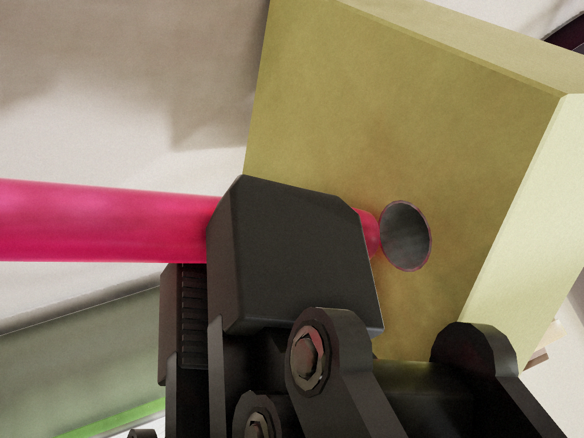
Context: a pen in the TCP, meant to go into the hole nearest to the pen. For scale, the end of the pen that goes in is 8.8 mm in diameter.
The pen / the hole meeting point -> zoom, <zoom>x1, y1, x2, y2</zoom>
<zoom>290, 140, 440, 290</zoom>
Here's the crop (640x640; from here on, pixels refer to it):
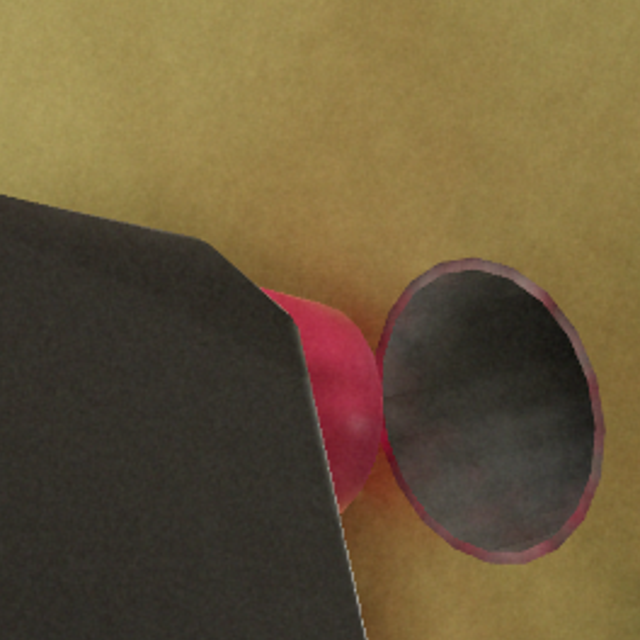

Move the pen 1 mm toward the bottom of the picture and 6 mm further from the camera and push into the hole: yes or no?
No. That move goes the wrong way. Tilt the pen's back end 12 degrees toward the bottom of the picture, pivoting on its leading end. Shift the pen 1 mm toward the bottom of the picture and 6 mm nearer to the camera. Then slide it straight in.
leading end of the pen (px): (334, 414)
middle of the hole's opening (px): (482, 411)
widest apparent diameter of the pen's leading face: 220 px
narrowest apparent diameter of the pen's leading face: 145 px
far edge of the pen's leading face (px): (263, 431)
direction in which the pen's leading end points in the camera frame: [0.84, 0.05, 0.54]
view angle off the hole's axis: 45 degrees
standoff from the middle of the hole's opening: 1 mm
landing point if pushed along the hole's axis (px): (357, 409)
